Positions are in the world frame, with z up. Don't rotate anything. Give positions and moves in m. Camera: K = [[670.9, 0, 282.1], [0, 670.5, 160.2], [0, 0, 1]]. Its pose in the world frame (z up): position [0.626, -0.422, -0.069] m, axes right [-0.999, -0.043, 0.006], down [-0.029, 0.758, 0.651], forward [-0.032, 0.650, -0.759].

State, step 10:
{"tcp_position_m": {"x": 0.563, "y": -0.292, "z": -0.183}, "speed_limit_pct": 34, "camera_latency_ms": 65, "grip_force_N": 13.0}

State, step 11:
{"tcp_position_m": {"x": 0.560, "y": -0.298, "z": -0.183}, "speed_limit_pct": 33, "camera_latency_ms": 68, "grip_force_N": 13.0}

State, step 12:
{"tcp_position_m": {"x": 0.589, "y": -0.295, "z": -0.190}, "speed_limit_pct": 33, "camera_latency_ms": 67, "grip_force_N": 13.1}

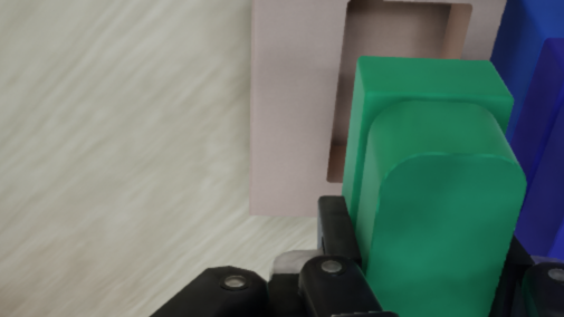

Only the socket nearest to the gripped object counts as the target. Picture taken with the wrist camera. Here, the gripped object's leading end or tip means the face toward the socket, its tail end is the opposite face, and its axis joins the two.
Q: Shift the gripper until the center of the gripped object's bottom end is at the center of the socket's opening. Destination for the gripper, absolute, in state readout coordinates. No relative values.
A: {"x": 0.589, "y": -0.295, "z": -0.220}

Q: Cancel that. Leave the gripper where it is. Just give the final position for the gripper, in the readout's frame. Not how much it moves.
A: {"x": 0.589, "y": -0.295, "z": -0.190}

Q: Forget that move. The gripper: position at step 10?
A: {"x": 0.563, "y": -0.292, "z": -0.183}
